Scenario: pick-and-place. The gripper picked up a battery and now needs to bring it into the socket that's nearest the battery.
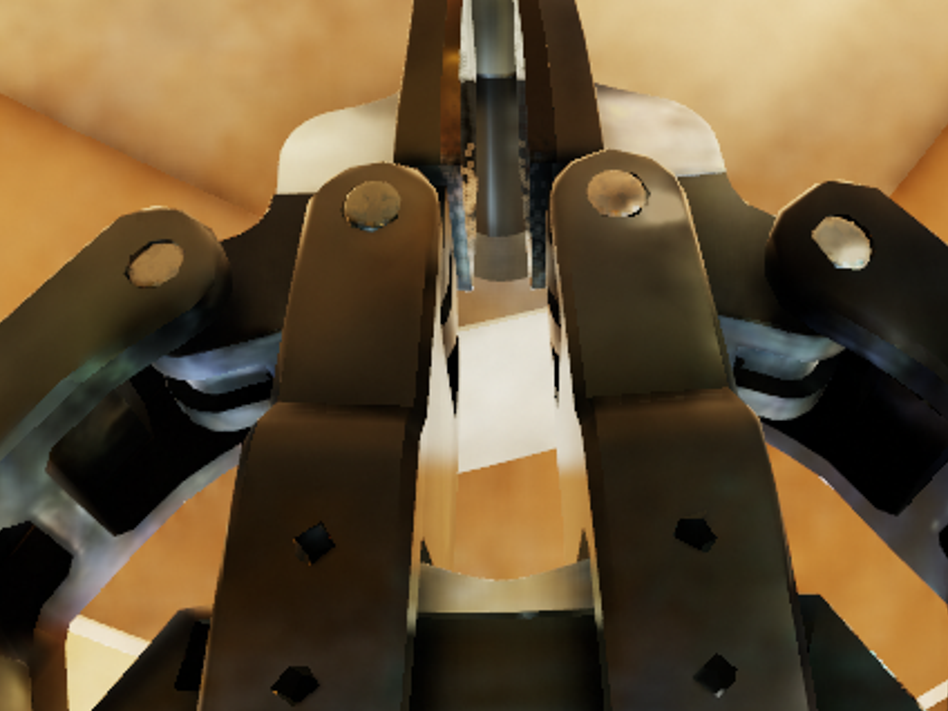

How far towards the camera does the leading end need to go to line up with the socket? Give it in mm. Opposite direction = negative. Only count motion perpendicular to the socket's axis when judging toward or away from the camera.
-2.7

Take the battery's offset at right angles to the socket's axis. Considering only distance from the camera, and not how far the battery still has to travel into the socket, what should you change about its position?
Move it farther from the camera

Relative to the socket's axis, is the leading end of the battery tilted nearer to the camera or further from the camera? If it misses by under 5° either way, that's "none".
none

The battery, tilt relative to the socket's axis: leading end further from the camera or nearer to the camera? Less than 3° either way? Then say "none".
none

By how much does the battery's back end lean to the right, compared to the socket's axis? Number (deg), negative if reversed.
1

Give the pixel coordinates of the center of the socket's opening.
[504, 252]

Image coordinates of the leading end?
[500, 222]

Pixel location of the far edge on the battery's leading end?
[499, 203]

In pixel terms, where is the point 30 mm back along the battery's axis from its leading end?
[494, 37]

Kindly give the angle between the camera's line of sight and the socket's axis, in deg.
54°

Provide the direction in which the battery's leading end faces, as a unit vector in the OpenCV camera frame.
[0.04, 0.87, 0.48]

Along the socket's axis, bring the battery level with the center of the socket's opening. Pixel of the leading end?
[502, 262]

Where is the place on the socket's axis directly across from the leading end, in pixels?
[502, 212]

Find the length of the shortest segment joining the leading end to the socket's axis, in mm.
2.7 mm
